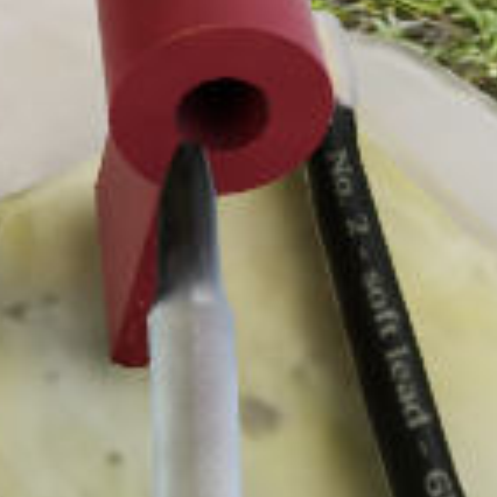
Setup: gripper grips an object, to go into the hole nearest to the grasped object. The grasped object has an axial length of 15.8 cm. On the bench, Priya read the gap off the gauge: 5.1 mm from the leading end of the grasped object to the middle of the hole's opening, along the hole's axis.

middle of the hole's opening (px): (222, 115)
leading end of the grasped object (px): (189, 146)
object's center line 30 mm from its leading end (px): (191, 373)
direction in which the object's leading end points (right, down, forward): [0.01, -0.84, 0.55]
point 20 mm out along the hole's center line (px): (243, 228)
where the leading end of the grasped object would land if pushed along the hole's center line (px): (185, 119)

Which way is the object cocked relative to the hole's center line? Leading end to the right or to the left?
right

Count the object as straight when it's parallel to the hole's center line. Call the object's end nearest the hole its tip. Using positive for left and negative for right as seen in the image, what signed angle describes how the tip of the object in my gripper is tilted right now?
-8°

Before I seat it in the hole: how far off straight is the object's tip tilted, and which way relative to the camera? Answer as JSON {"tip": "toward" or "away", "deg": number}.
{"tip": "toward", "deg": 15}

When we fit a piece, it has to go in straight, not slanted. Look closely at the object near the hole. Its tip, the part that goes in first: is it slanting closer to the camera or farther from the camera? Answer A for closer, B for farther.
A
